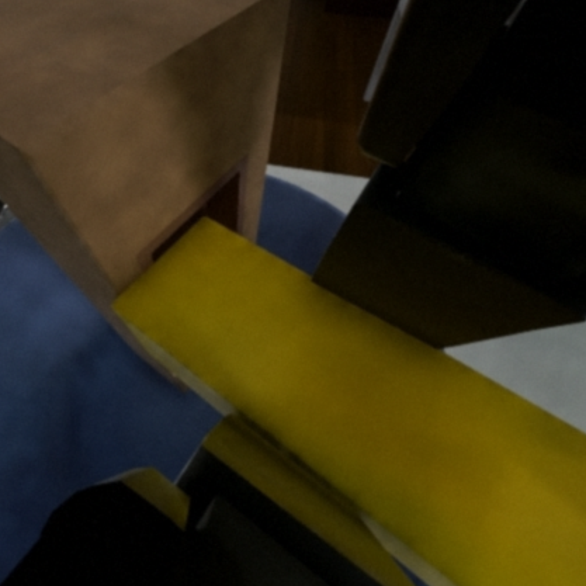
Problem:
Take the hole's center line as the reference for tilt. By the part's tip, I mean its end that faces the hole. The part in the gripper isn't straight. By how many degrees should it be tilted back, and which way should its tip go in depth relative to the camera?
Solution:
4°, tip toward the camera
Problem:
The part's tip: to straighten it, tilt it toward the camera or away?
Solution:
Toward, by 4°.
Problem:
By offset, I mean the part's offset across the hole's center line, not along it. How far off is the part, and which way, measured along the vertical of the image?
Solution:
11.8 mm toward the bottom
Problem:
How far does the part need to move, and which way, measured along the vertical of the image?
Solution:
11.8 mm toward the top
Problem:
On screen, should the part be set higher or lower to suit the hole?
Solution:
higher
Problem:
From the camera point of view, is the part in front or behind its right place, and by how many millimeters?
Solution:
In front, 3.9 mm
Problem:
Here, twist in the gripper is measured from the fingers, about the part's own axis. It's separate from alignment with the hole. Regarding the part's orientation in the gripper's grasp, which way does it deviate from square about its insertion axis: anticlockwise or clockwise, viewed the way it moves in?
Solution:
Clockwise
